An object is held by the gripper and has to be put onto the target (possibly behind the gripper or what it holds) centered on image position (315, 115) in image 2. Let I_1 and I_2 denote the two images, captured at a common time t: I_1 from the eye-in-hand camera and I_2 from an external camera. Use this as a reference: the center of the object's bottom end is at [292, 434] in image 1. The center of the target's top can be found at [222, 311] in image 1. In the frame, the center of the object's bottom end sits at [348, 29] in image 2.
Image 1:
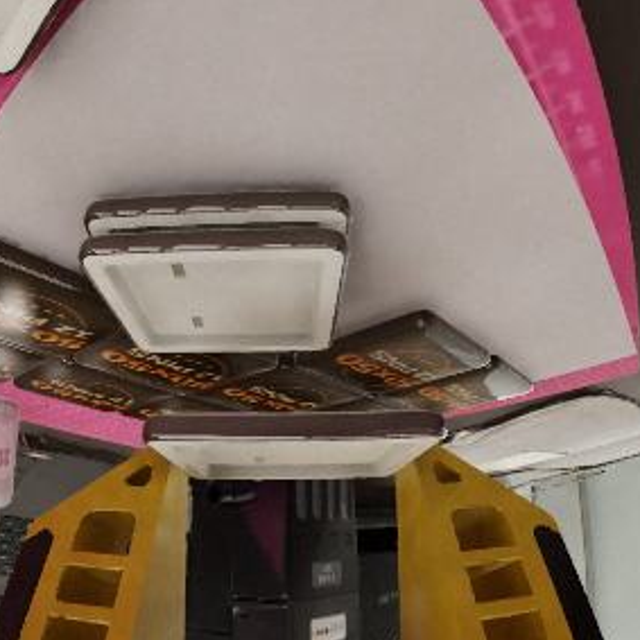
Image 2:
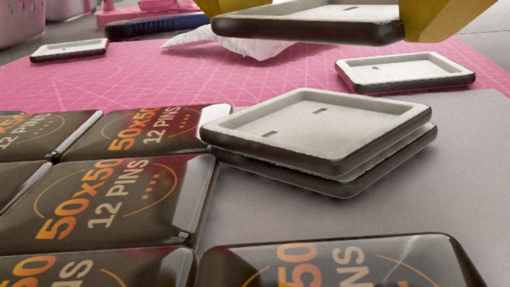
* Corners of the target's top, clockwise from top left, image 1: [69, 254], [353, 246], [332, 352], [138, 354]
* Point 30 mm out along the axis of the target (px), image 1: [218, 450]
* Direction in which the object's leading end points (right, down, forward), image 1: [0.00, -0.91, 0.41]
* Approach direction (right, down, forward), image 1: [-0.01, -0.91, 0.42]
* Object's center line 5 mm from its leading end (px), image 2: [348, 8]
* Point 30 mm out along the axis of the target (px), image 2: [309, 9]
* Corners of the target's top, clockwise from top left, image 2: [191, 127], [300, 85], [438, 104], [337, 163]
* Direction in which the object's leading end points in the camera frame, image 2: [0.09, 0.93, 0.35]
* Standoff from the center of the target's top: 26.0 mm
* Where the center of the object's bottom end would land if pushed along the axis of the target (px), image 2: [350, 127]
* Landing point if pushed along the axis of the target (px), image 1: [290, 317]
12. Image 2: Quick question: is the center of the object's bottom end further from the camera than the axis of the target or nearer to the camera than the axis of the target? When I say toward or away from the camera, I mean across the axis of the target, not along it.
Nearer
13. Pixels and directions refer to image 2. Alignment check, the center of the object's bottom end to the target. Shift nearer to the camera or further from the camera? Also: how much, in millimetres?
11.5 mm further
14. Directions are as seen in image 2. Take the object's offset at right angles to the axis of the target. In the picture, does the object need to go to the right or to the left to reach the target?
It needs to go to the left.
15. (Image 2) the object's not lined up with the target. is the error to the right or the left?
to the right
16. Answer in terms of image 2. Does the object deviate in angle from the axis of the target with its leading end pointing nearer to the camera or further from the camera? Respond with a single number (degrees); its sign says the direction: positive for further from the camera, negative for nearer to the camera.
0
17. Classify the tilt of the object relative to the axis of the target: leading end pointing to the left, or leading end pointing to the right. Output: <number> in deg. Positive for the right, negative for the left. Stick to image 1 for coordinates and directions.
0
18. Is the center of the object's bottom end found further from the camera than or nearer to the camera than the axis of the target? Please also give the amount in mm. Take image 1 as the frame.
2.7 mm further
